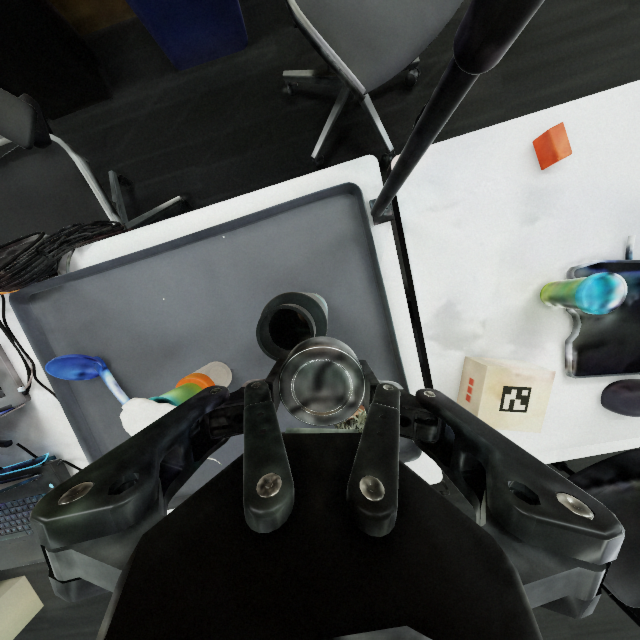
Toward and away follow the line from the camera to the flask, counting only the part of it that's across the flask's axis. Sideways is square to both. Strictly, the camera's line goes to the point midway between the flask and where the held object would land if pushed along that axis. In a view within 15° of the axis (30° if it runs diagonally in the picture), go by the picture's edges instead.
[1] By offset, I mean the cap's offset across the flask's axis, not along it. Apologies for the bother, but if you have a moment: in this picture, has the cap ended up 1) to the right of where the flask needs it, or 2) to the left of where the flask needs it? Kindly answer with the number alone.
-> 1
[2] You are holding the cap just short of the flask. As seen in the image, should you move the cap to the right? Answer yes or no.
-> No
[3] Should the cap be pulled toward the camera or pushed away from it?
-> pulled
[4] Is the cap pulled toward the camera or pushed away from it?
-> pushed
